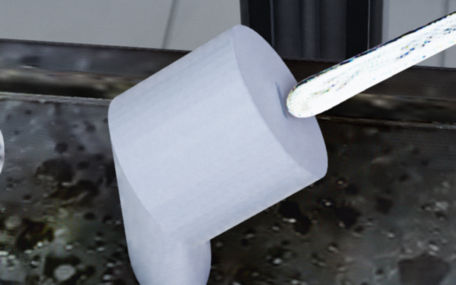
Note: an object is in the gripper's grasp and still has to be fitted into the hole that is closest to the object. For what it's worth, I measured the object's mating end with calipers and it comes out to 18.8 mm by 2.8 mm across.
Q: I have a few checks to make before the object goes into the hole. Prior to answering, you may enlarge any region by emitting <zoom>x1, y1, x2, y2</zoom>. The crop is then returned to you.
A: <zoom>220, 0, 440, 220</zoom>
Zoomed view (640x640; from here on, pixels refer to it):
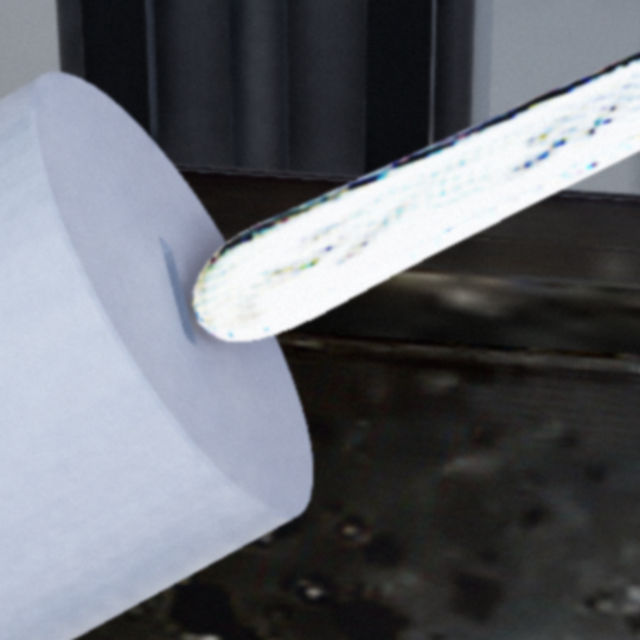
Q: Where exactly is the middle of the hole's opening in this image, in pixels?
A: (177, 291)
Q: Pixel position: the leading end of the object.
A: (194, 312)
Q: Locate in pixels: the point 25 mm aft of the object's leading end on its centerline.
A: (359, 236)
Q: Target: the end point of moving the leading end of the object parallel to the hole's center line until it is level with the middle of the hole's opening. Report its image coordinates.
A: (187, 316)
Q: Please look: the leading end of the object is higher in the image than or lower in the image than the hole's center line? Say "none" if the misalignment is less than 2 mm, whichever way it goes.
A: Lower
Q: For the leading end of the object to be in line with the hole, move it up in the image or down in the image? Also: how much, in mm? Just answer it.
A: 3.7 mm up
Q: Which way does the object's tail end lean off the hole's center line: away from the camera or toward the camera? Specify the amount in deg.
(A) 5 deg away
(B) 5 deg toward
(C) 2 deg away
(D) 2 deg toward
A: C
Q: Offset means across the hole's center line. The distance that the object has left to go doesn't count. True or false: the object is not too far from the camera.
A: True
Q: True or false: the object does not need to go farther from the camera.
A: False
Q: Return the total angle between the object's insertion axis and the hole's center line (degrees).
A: 5
